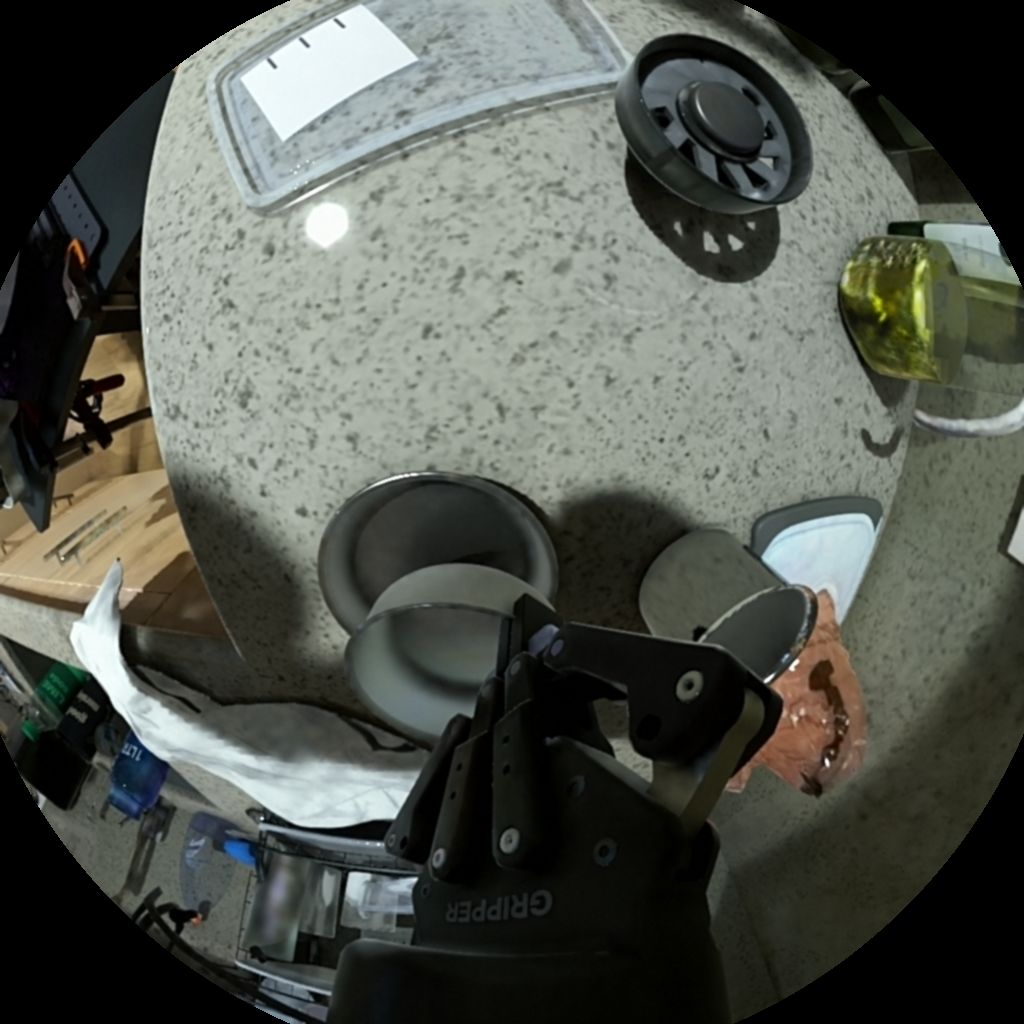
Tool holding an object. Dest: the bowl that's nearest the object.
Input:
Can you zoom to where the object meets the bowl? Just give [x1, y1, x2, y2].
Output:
[200, 450, 660, 910]
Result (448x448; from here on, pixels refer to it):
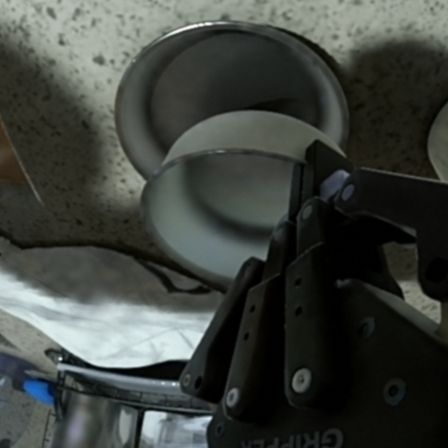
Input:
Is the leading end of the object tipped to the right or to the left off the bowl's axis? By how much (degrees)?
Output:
7° right
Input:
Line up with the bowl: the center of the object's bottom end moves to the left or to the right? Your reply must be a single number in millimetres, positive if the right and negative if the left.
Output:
-18.6
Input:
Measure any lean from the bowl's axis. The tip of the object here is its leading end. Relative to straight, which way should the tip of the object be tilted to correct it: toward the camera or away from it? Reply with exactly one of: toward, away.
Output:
away
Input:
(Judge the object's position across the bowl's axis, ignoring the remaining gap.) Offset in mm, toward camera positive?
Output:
-18.1 mm
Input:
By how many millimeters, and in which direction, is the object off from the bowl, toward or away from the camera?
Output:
18.1 mm away from the camera
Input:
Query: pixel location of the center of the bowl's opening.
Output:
[229, 136]
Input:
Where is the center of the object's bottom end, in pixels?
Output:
[261, 177]
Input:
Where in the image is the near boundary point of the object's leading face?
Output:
[266, 110]
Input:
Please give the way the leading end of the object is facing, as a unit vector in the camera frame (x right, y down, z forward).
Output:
[0.02, -0.45, 0.89]
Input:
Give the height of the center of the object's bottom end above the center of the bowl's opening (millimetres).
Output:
12.1
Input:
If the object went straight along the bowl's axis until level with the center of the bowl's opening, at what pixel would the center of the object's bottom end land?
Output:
[261, 163]
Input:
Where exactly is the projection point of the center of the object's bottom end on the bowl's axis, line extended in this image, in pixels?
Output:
[227, 150]
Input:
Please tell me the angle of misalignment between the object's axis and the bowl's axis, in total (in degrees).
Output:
7
